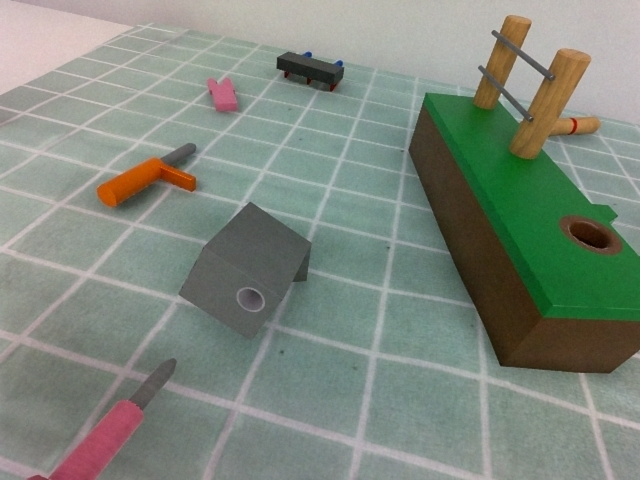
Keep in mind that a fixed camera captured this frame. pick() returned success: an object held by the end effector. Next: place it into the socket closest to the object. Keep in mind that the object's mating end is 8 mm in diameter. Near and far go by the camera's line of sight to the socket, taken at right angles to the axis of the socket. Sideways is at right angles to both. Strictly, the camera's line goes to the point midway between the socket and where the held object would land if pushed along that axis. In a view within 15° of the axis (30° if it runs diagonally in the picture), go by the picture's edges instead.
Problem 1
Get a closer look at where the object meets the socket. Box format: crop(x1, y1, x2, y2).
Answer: crop(80, 220, 320, 460)
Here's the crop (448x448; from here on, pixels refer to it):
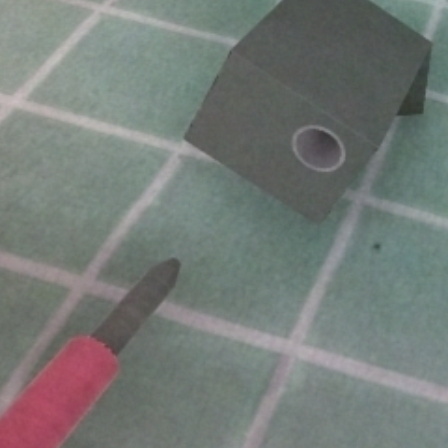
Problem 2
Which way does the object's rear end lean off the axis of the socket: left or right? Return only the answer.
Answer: left
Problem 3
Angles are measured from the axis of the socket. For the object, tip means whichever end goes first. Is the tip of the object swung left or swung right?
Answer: It's swung right.
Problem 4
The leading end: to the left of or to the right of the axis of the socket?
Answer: left
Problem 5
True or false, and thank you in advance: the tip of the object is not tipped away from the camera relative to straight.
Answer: False
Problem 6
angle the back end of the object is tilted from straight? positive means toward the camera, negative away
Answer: +2°
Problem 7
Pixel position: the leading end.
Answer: (175, 261)
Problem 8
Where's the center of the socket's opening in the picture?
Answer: (318, 148)
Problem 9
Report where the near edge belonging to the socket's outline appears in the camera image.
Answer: (329, 133)
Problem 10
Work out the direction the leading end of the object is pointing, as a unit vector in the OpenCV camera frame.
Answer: [0.25, -0.40, 0.88]
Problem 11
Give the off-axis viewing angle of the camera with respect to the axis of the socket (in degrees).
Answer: 43°
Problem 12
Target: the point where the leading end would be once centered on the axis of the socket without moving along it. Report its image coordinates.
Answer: (238, 275)
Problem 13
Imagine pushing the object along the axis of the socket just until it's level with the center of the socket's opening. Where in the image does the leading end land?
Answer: (268, 139)
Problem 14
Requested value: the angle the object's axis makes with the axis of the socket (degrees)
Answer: 4°
